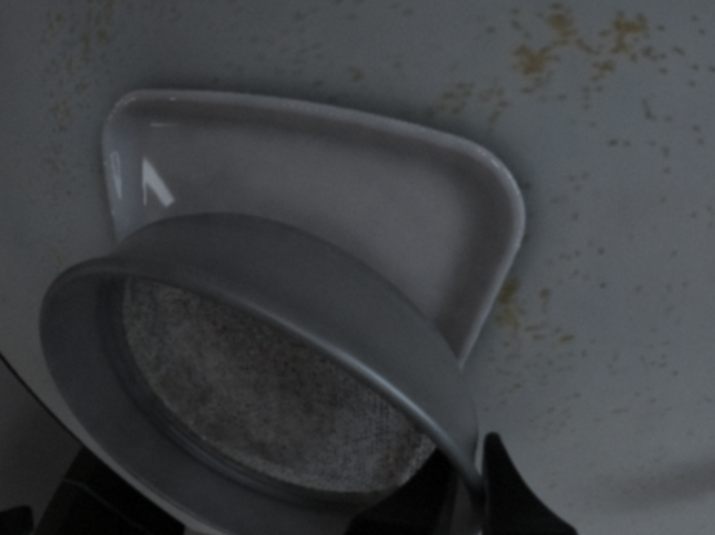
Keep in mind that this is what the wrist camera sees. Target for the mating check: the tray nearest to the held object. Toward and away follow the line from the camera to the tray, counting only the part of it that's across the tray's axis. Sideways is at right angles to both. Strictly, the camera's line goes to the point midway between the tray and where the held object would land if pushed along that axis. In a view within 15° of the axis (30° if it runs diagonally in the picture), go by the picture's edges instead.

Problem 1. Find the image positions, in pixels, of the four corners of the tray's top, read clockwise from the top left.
[95, 91], [554, 171], [395, 501], [177, 426]
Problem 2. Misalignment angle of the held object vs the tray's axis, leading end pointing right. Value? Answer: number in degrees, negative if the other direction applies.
0
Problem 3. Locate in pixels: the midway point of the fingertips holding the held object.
[471, 454]
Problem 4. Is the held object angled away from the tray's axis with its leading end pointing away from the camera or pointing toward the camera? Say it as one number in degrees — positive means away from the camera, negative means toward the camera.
1
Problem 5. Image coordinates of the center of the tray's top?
[267, 356]
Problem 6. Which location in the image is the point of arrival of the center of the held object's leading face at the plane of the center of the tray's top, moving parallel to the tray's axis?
[289, 362]
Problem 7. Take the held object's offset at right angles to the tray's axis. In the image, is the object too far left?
No
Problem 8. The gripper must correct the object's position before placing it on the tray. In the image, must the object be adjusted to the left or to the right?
To the left
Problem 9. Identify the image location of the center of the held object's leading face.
[270, 398]
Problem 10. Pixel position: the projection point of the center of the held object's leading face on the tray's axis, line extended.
[246, 391]
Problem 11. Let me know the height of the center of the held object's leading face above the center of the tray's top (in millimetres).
25.1
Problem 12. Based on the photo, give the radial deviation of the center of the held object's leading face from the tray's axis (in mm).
13.2
